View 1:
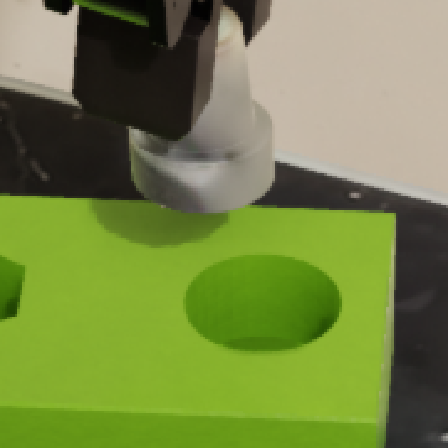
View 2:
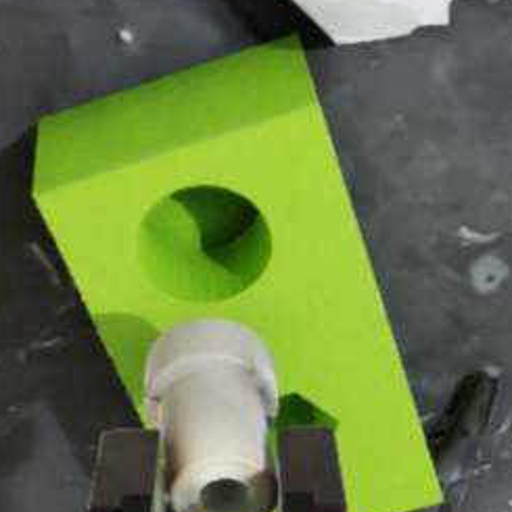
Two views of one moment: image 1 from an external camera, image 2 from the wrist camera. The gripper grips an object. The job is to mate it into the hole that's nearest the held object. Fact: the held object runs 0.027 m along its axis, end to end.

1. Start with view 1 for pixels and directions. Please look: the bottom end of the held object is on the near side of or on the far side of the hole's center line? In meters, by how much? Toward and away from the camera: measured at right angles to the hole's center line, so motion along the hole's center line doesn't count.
0.004 m to the far side
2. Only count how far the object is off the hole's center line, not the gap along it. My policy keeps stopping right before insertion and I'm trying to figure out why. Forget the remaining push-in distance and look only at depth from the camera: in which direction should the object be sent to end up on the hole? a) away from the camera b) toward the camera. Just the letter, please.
b
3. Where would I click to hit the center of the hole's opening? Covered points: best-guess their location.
(262, 302)
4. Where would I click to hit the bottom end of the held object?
(202, 175)
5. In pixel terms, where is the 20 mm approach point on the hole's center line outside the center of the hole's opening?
(262, 196)
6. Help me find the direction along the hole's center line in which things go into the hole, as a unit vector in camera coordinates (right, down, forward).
[-0.04, 0.75, 0.66]
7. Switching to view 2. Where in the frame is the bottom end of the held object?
(210, 368)
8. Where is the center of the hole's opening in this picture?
(203, 246)
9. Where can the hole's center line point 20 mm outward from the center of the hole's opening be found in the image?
(211, 317)
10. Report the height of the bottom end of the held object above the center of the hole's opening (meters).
0.021
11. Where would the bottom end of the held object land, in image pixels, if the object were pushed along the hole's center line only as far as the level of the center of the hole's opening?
(202, 292)
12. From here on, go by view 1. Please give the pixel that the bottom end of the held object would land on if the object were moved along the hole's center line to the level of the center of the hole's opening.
(204, 285)
